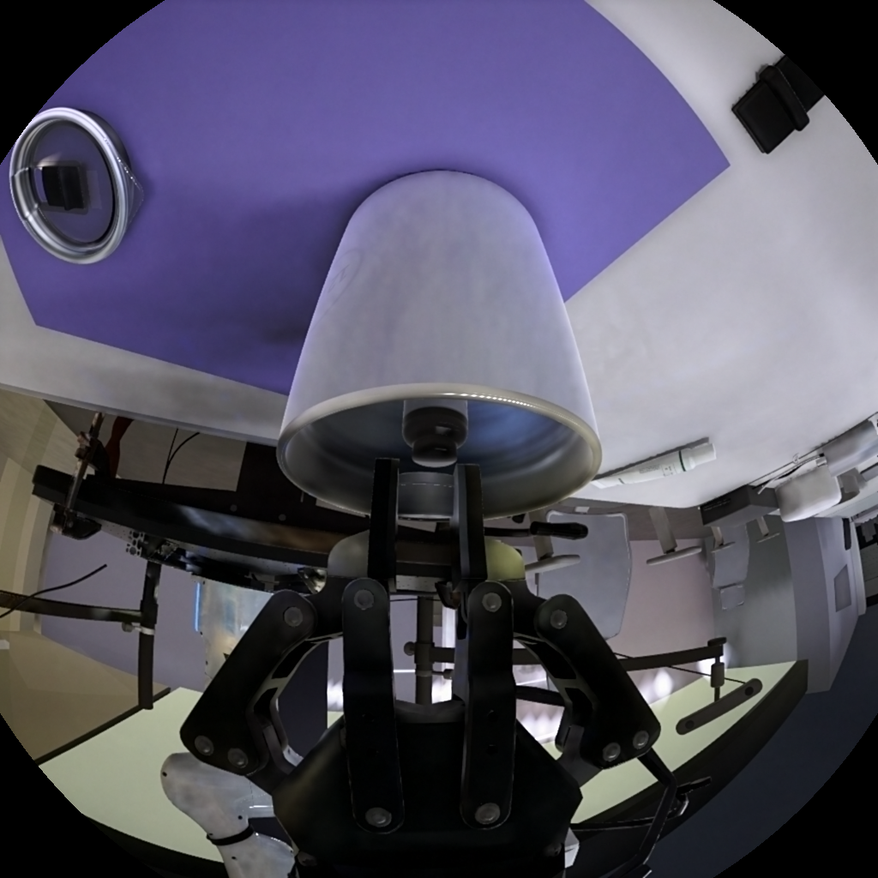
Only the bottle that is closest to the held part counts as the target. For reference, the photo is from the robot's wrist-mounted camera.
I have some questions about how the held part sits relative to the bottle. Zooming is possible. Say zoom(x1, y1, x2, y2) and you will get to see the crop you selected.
zoom(360, 440, 470, 550)
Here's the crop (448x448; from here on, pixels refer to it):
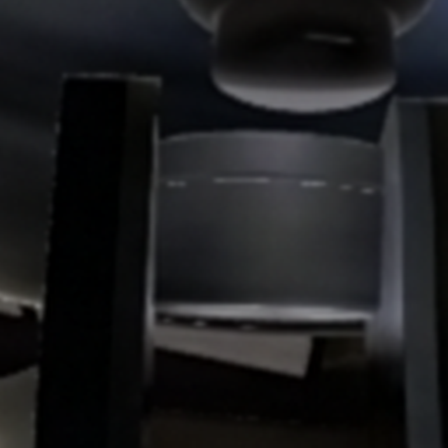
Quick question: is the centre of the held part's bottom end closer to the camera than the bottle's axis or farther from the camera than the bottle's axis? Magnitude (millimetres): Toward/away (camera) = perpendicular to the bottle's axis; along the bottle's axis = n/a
0.2 mm farther
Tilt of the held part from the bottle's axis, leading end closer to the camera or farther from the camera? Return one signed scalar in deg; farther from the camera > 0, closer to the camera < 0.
-11
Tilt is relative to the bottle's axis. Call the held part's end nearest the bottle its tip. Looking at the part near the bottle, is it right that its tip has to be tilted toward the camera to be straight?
No
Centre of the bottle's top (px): (303, 75)
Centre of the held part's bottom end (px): (270, 154)
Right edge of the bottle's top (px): (396, 77)
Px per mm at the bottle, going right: 11.6
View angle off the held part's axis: 80 deg
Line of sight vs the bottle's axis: 66 deg
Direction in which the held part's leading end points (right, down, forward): [0.02, -0.96, 0.28]
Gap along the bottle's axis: 7.4 mm
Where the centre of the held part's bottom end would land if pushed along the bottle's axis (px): (273, 75)
